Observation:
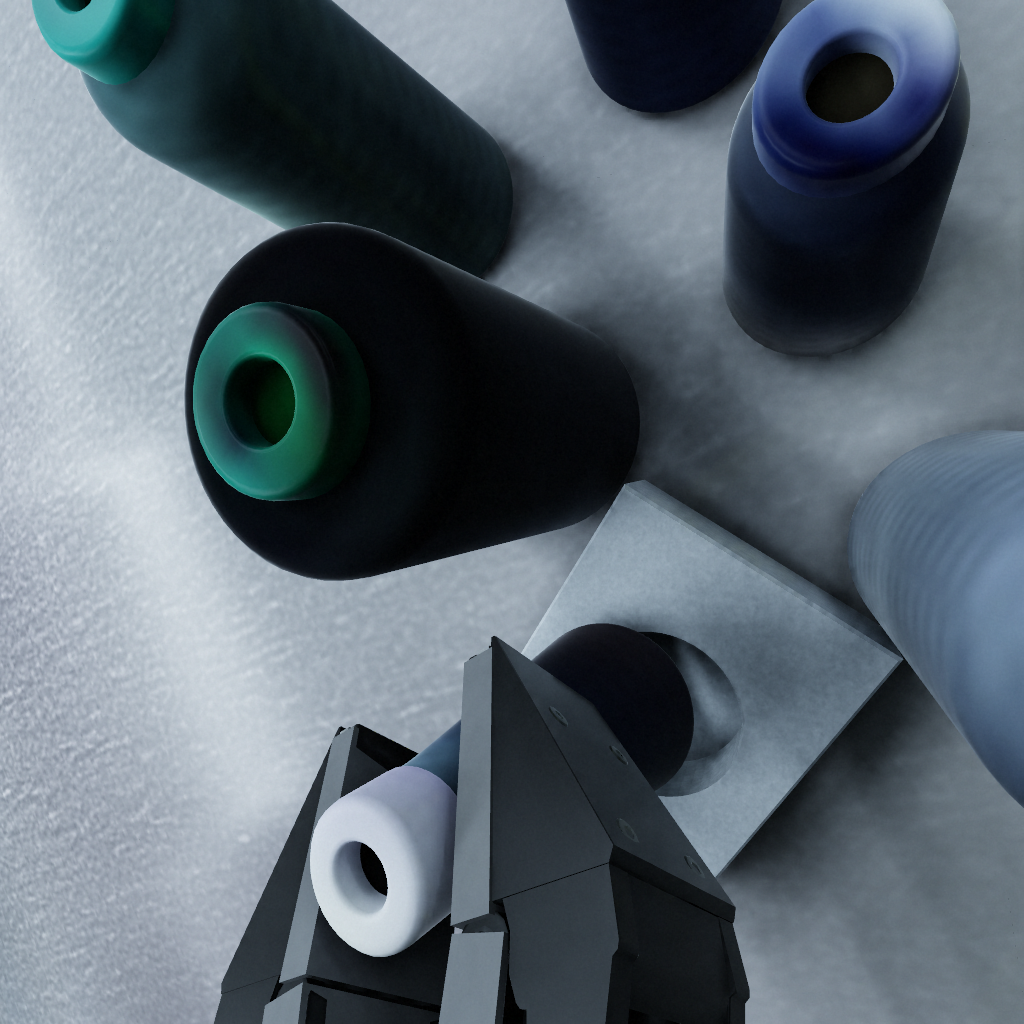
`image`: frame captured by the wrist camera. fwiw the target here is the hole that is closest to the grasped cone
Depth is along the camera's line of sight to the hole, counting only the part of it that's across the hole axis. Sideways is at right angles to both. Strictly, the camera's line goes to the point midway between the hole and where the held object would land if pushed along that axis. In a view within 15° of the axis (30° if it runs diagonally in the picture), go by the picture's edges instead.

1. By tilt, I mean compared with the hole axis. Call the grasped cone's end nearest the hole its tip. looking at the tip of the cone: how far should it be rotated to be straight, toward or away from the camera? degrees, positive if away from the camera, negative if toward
-3°
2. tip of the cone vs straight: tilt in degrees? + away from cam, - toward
+3°
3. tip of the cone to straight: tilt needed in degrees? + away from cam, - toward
-3°
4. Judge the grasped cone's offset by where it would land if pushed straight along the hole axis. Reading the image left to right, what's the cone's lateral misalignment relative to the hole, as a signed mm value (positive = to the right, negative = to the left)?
-10 mm
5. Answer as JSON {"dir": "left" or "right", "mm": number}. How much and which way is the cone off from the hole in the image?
{"dir": "left", "mm": 10}
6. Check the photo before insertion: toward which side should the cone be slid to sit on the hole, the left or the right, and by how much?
The right, 10 mm
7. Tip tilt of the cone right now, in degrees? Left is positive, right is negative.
-8°
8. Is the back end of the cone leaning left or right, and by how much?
Left, 8°
